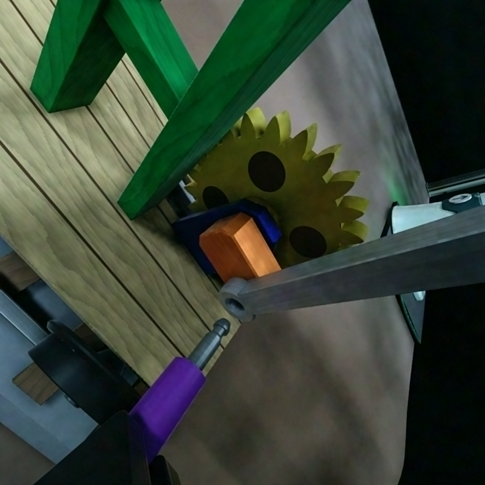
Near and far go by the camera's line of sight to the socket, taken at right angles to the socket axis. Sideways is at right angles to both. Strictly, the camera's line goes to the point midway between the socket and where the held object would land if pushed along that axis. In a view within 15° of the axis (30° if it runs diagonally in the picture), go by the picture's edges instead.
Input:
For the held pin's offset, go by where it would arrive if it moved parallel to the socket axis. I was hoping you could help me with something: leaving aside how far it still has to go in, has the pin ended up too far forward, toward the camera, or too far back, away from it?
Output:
back
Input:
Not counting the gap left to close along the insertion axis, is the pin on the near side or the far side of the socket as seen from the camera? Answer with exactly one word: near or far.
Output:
far
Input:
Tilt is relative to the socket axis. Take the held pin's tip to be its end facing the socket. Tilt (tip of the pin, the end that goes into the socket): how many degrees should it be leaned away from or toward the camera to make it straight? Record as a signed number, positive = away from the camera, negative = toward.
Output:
-7°
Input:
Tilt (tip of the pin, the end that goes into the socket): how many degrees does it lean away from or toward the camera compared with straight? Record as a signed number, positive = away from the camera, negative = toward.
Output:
7°
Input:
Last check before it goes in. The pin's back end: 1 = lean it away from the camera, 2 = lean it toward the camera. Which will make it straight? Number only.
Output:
1
